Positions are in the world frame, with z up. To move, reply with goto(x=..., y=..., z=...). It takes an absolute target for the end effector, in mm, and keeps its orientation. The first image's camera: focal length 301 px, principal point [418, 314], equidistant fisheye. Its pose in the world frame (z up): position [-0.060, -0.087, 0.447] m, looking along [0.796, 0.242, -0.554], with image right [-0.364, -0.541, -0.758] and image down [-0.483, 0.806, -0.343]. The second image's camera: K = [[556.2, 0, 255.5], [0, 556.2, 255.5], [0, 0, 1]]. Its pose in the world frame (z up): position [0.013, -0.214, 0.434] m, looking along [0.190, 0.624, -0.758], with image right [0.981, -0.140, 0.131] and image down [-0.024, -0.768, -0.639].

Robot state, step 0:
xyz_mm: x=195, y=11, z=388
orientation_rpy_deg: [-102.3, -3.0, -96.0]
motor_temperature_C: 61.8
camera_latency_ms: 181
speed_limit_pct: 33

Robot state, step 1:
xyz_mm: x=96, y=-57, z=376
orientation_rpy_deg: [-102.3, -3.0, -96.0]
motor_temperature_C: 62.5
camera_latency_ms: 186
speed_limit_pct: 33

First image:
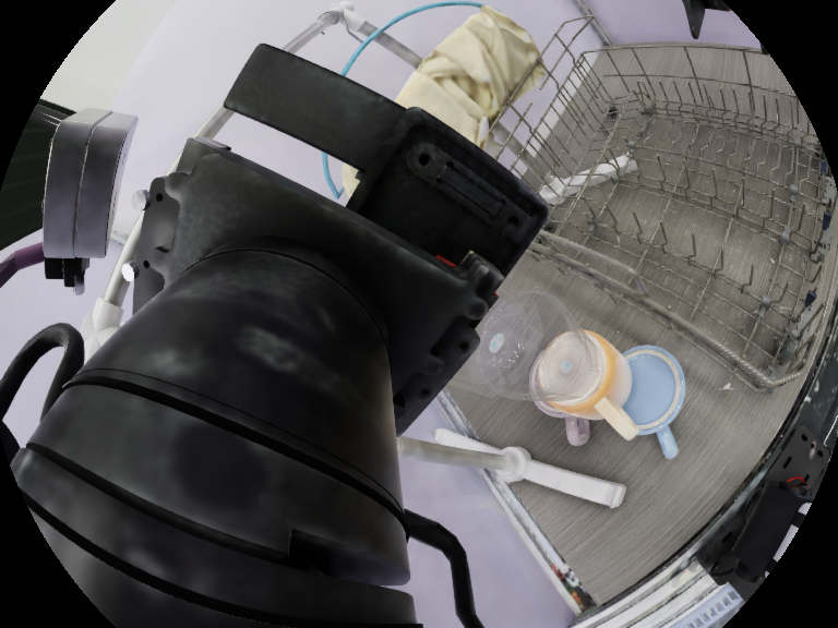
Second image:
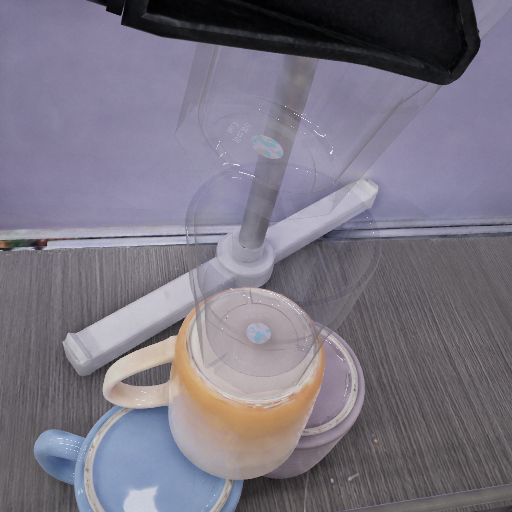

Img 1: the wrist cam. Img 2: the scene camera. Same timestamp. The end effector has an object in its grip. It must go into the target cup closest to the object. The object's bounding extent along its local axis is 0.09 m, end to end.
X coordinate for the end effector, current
96 mm
